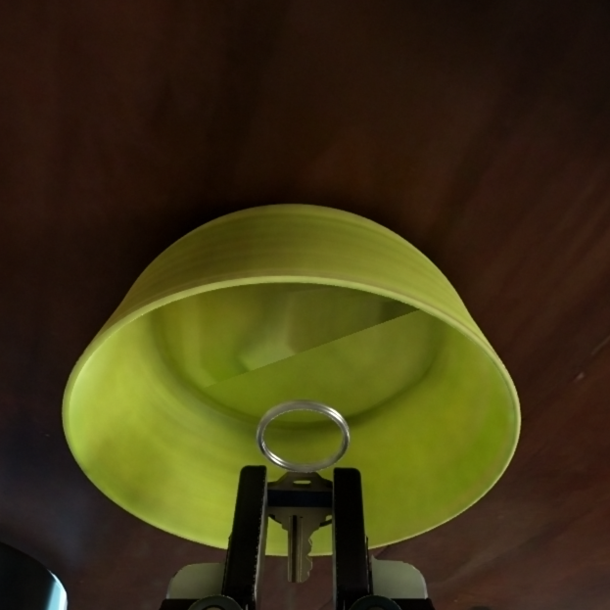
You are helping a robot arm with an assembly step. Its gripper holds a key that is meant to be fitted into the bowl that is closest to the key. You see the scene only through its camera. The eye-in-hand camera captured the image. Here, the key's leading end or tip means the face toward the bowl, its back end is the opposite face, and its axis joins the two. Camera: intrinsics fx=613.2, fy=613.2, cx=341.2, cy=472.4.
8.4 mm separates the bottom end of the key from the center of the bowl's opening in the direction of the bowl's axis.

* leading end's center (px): (303, 468)
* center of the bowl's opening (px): (296, 456)
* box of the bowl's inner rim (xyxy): [70, 283, 513, 553]
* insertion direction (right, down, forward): [-0.03, -0.82, 0.57]
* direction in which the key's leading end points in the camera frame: [-0.03, -0.72, 0.69]
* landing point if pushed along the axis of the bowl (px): (303, 442)

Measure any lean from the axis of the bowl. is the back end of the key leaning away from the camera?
no

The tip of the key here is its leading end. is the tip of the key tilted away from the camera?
yes

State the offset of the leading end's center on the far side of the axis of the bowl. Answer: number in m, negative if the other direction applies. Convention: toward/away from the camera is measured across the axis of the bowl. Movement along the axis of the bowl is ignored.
-0.0065

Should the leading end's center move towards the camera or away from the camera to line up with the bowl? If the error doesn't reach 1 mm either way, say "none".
away
